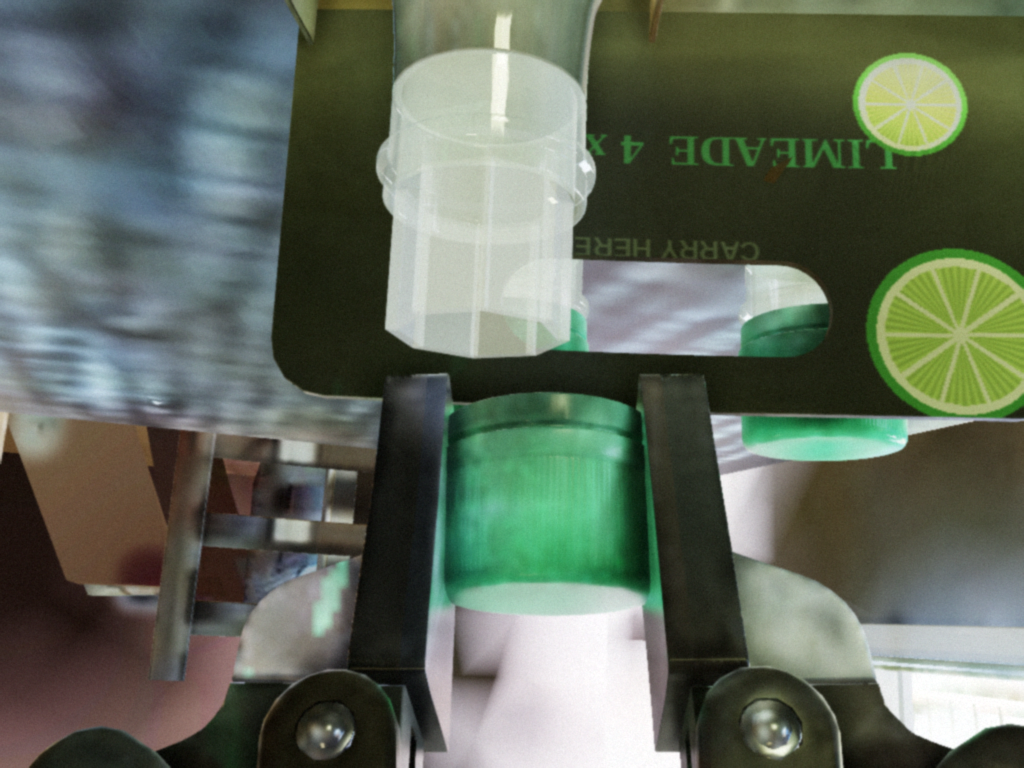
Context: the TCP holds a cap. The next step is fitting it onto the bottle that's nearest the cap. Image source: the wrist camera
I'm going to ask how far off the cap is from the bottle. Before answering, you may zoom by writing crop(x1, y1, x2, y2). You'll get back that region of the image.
crop(220, 130, 810, 720)
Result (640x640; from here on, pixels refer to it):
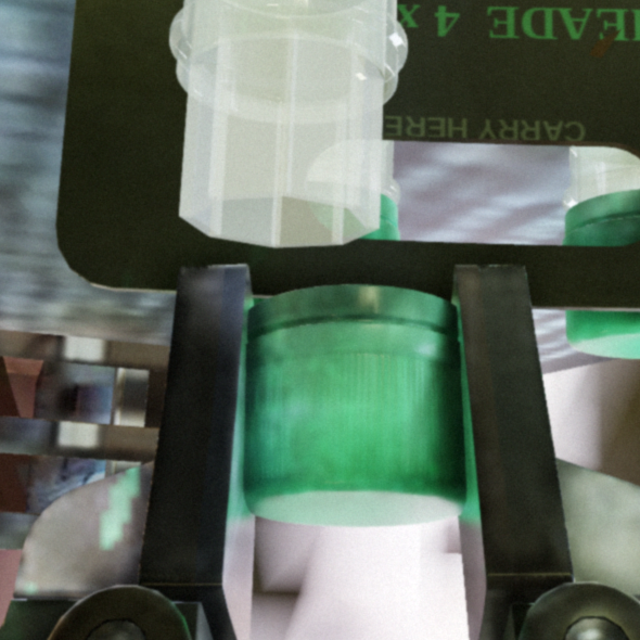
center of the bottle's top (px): [280, 222]
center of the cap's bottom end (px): [354, 324]
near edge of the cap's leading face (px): [359, 283]
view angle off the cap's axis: 71°
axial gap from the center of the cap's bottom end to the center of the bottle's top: 8.7 mm
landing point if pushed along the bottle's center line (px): [356, 249]
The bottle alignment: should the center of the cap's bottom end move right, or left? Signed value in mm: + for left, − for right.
+8.4
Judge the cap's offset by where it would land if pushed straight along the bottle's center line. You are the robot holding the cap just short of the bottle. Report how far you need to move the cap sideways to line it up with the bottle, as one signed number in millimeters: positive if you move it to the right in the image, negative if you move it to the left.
-8.4 mm
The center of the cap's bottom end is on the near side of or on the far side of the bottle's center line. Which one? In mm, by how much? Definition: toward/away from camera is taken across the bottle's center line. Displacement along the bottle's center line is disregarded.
far side, 9.9 mm
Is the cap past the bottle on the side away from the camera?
Yes
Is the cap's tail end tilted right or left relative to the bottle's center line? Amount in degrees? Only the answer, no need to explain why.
right, 1°
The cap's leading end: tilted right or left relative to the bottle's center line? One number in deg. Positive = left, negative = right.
+1
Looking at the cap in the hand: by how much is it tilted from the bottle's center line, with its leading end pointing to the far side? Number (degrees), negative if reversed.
+8
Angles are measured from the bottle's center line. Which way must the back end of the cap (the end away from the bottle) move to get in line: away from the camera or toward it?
Away from the camera
